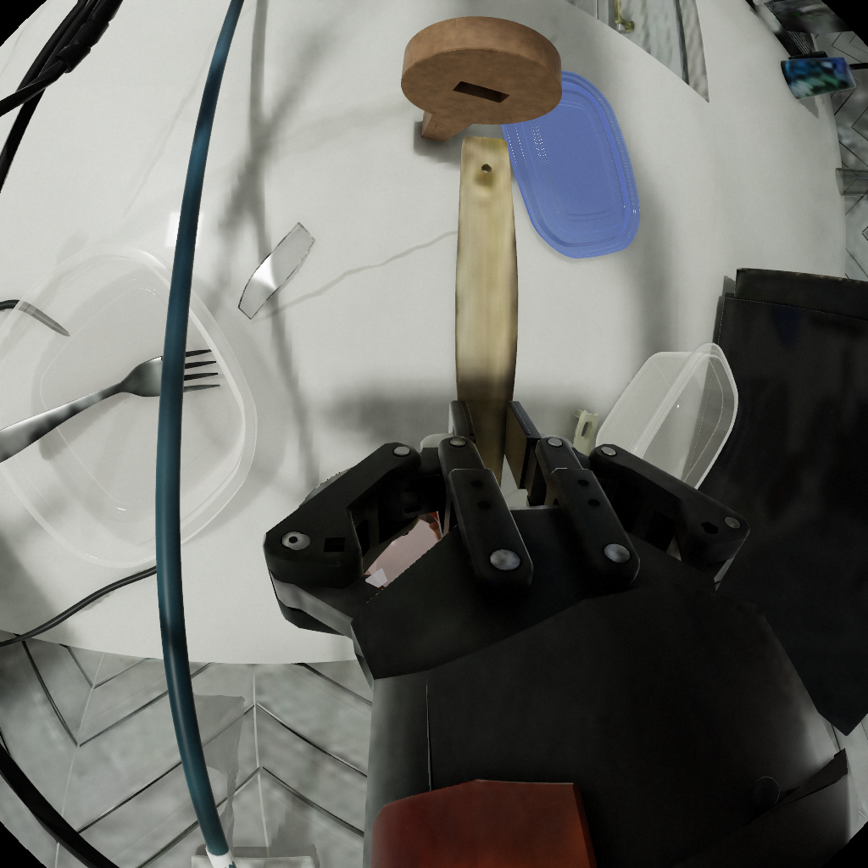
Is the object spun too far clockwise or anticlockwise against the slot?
anticlockwise
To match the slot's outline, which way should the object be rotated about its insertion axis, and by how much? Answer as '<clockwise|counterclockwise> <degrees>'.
clockwise 17
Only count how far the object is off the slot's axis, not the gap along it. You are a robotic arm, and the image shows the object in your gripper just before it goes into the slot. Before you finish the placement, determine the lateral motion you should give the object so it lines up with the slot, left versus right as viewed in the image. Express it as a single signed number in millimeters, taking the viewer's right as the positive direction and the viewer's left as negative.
-2.7 mm
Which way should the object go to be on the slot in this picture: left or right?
left
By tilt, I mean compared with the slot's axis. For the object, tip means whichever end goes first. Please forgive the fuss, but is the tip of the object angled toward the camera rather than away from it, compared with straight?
No
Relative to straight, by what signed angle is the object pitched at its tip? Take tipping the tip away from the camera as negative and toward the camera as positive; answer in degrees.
-11°
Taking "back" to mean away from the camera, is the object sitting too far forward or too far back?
too far forward
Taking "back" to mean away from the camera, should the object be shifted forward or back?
back
